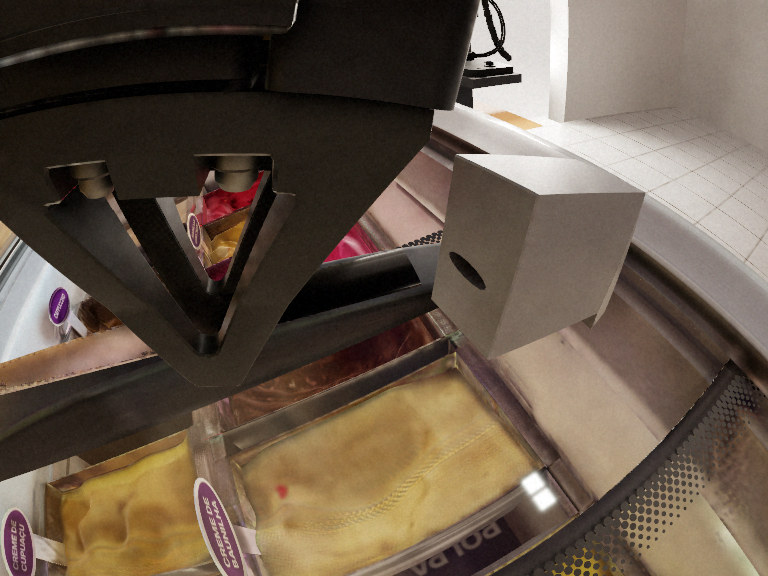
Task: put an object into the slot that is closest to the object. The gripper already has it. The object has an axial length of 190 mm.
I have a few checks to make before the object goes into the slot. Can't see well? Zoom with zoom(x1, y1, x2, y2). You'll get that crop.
zoom(260, 130, 570, 440)
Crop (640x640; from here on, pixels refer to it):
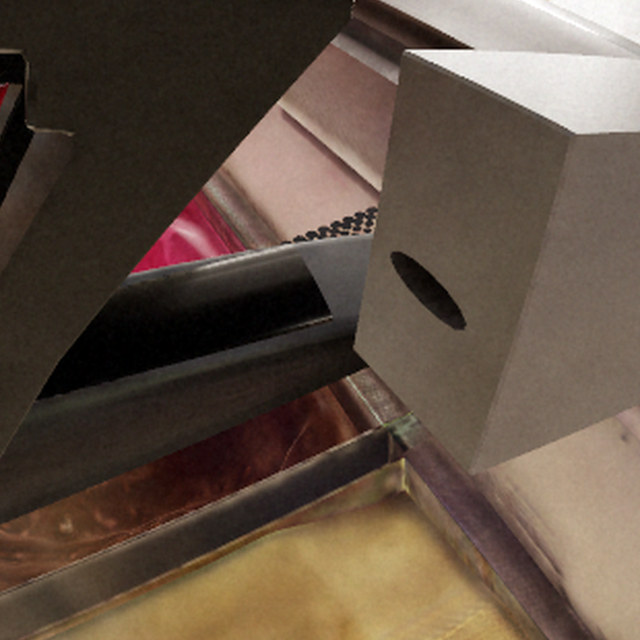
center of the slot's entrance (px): (426, 288)
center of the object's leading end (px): (310, 280)
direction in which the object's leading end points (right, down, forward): [0.96, -0.25, 0.14]
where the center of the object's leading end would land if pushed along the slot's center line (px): (435, 256)
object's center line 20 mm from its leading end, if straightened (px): (160, 309)
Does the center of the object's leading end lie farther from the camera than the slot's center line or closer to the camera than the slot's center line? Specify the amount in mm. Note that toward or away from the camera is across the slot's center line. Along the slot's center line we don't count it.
closer, 3.5 mm
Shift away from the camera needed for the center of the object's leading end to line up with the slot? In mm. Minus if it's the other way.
3.5
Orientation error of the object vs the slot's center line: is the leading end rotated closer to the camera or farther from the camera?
closer
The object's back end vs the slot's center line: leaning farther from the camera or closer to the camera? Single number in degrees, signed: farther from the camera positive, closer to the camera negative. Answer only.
15
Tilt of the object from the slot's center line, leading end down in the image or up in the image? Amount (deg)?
up, 3 degrees
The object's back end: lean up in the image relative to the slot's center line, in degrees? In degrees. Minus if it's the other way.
-3
